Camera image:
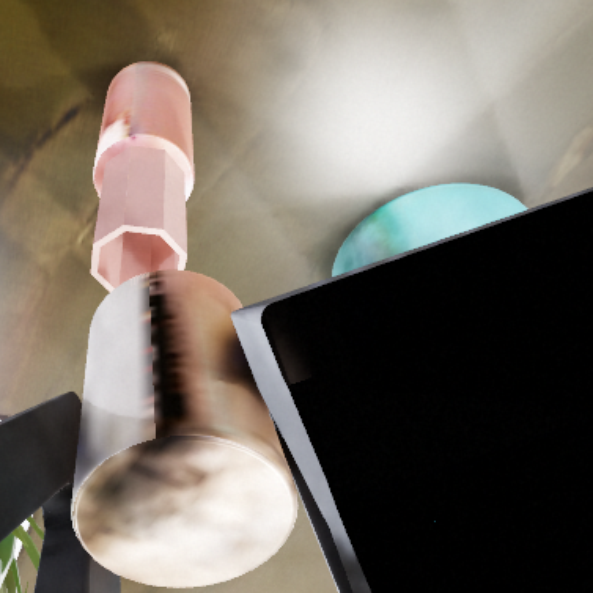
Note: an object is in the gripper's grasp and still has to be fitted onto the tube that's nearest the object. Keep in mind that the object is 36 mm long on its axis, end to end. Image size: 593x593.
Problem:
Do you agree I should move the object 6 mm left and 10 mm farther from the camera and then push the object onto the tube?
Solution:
Not yet. Tilt the object's rear end 2° left and 11° farther from the camera, pivoting on its leading end. Then make that move, and guide it straight on.
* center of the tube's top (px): [138, 264]
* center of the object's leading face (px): [169, 337]
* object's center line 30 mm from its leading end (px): [181, 480]
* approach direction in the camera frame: [0.03, -0.65, 0.76]
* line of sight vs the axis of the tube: 40°
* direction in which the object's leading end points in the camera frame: [-0.02, -0.50, 0.87]
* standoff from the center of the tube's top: 30 mm
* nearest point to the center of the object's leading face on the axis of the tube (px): [131, 375]
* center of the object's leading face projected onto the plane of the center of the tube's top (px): [170, 227]
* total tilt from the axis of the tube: 11°
